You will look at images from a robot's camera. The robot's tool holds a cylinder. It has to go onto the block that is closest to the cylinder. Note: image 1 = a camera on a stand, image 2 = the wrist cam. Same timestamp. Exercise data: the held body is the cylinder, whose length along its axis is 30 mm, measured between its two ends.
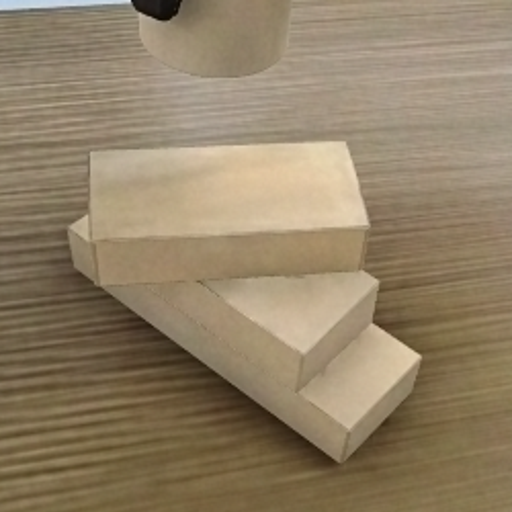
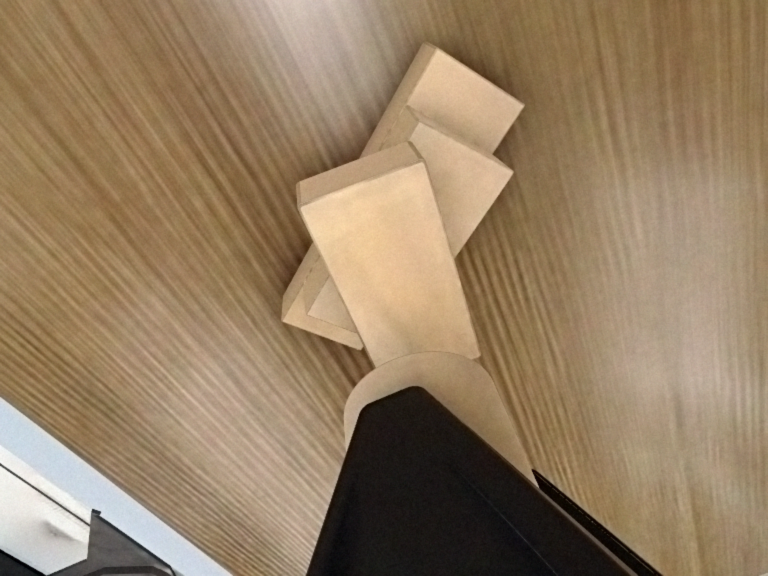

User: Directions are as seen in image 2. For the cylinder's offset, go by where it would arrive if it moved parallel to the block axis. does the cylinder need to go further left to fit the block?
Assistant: no
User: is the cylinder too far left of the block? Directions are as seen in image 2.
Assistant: yes
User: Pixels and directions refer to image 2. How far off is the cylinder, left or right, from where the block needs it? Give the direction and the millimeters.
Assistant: 4.1 mm left
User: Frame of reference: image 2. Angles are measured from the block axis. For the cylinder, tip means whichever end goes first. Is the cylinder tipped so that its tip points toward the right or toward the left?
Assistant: Its tip points toward the right.
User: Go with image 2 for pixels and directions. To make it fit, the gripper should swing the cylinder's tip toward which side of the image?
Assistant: Left
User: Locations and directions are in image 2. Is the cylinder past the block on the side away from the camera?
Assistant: Yes
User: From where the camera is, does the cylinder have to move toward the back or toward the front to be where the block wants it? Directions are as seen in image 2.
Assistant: front
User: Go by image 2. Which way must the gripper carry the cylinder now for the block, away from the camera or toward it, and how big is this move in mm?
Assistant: Toward the camera, 3.1 mm.
